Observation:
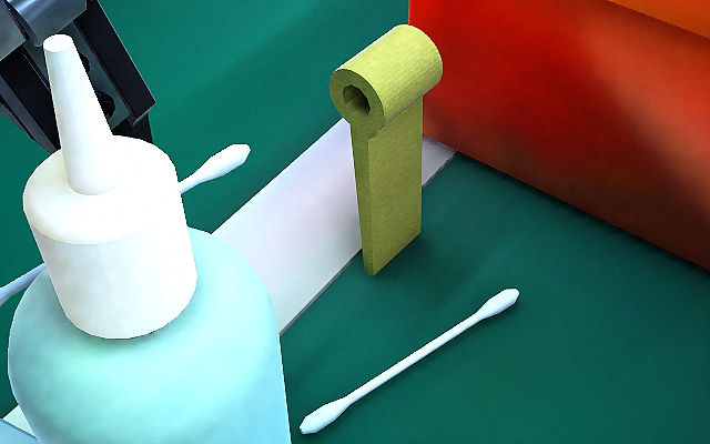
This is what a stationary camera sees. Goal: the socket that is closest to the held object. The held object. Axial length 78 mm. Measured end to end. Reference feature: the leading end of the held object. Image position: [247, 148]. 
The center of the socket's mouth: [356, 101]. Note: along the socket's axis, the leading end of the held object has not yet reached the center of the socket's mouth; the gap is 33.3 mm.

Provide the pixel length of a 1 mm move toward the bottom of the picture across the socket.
4.0

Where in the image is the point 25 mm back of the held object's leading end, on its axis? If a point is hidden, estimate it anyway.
[160, 200]

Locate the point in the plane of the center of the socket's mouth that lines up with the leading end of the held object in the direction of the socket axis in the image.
[340, 79]

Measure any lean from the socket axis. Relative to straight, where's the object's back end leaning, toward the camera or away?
It's leaning away from the camera.

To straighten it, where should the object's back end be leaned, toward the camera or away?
It should be leaned toward the camera.

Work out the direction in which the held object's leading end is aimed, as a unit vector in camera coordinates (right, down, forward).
[0.72, -0.50, 0.48]

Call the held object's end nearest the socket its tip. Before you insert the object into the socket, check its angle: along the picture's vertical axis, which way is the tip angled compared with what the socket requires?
Down

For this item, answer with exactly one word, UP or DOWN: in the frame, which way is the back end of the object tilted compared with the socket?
UP
